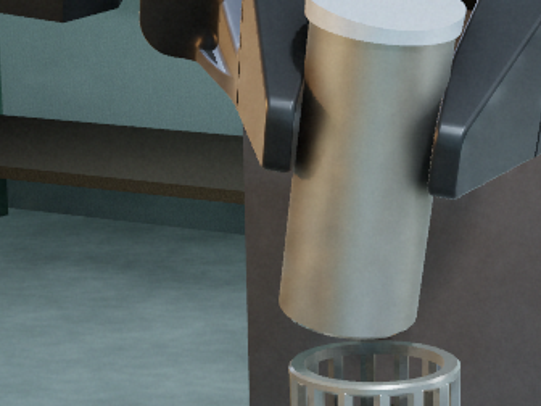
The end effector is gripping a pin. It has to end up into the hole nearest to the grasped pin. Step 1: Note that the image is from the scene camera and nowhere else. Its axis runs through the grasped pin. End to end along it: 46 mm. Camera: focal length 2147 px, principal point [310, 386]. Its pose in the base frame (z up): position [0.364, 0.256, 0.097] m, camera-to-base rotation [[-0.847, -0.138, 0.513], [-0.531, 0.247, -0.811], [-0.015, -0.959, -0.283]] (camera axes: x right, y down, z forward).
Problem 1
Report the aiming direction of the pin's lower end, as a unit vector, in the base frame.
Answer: [0.19, -0.08, -0.98]
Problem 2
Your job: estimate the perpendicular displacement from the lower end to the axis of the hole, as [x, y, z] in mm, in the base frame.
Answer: [-3.5, -1.6, 0.0]
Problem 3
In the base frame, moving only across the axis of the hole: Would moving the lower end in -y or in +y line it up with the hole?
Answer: -y
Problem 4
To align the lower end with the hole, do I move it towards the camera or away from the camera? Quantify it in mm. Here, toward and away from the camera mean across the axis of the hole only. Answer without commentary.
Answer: 0.5 mm towards
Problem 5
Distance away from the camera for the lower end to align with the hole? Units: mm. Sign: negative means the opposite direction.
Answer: -0.5
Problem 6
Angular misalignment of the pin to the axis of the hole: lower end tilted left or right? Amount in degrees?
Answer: 7° left
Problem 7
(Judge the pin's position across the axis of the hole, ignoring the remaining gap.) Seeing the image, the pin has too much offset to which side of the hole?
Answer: The left
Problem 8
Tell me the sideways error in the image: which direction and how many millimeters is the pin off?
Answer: Left, 3.9 mm
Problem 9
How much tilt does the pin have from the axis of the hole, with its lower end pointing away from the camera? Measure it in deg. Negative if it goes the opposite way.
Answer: +10
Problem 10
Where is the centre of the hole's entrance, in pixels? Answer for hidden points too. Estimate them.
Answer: [374, 362]
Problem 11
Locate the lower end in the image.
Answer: [347, 311]
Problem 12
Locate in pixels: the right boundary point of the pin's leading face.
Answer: [415, 318]
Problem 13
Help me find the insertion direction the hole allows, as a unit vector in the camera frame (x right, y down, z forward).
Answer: [0.01, 0.96, 0.28]
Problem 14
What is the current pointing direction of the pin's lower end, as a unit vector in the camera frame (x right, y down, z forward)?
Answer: [-0.11, 0.89, 0.44]
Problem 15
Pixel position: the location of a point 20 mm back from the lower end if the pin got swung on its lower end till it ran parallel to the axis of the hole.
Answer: [345, 173]
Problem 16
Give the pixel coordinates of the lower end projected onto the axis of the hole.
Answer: [374, 312]
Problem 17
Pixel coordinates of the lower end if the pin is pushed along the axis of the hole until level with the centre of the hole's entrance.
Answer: [347, 361]
